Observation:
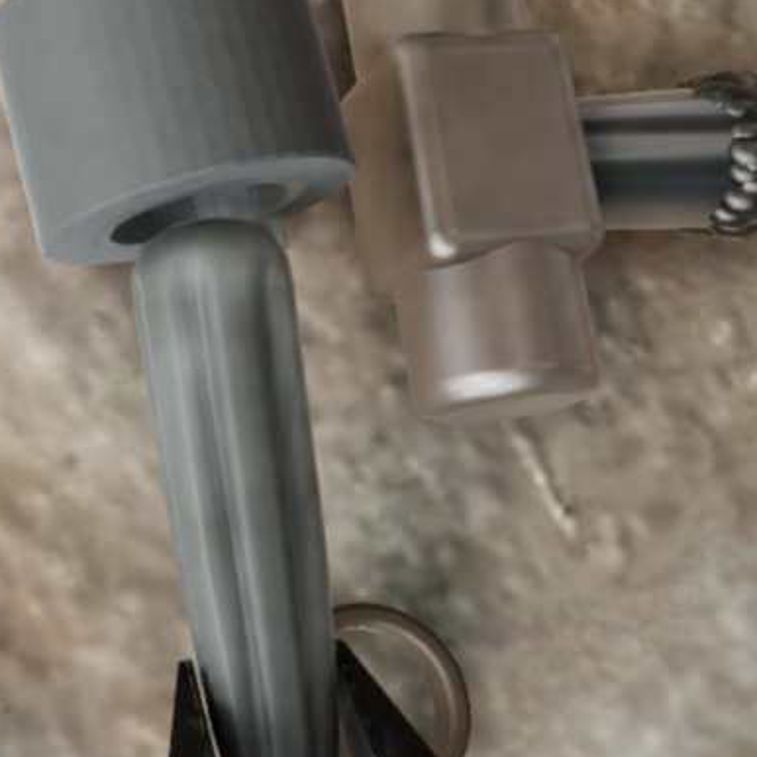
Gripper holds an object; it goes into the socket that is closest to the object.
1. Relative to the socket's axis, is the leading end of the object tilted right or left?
right

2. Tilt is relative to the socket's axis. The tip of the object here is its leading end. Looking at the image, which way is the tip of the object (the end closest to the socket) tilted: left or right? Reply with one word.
right

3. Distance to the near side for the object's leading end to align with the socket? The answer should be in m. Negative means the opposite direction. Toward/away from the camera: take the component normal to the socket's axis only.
-0.0047

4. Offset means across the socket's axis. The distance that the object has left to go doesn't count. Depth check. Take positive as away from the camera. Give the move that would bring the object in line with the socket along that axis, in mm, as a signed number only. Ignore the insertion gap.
+4.7

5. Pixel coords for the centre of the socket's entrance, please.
x=198, y=215

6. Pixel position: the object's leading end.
x=203, y=226

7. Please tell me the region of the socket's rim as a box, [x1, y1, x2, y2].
[109, 183, 289, 244]

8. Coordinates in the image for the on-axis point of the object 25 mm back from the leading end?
x=229, y=409

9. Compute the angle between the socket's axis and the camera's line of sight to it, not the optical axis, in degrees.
78

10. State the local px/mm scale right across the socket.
7.3

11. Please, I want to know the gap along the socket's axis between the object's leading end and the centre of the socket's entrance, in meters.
0.0027

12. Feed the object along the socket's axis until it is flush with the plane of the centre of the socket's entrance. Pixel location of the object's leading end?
x=197, y=207
